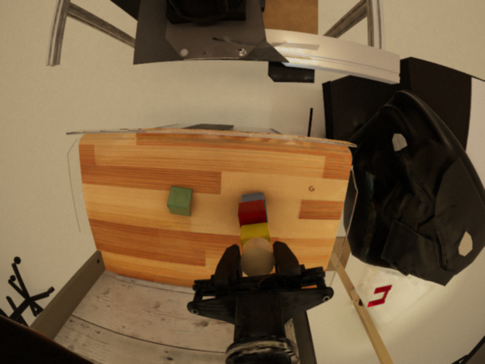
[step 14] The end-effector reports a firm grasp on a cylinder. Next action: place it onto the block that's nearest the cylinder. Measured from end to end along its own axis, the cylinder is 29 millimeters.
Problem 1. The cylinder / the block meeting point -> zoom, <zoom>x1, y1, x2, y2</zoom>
<zoom>200, 190, 300, 290</zoom>
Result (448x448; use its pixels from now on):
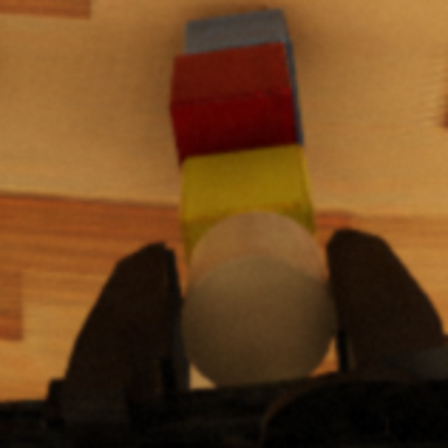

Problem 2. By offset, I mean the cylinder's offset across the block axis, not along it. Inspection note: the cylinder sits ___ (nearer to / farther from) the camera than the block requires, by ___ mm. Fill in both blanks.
Nearer to, 2.8 mm

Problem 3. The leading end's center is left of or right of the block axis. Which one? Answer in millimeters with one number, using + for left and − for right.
-0.5

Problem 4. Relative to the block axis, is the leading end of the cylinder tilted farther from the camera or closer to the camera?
Farther

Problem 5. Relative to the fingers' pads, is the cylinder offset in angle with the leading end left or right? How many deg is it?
0°

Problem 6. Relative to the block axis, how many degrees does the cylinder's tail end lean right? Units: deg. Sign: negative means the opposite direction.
-2
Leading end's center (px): (257, 274)
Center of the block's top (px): (254, 267)
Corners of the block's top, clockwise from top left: (179, 221), (311, 202), (325, 310), (200, 327)
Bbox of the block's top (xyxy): [179, 202, 325, 327]
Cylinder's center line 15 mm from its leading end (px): (257, 300)
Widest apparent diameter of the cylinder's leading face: 137 px
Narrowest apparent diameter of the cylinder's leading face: 125 px
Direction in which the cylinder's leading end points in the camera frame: [0.06, -0.06, 1.00]
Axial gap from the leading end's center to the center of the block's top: 6.9 mm
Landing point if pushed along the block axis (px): (255, 257)
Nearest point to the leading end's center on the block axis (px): (255, 285)
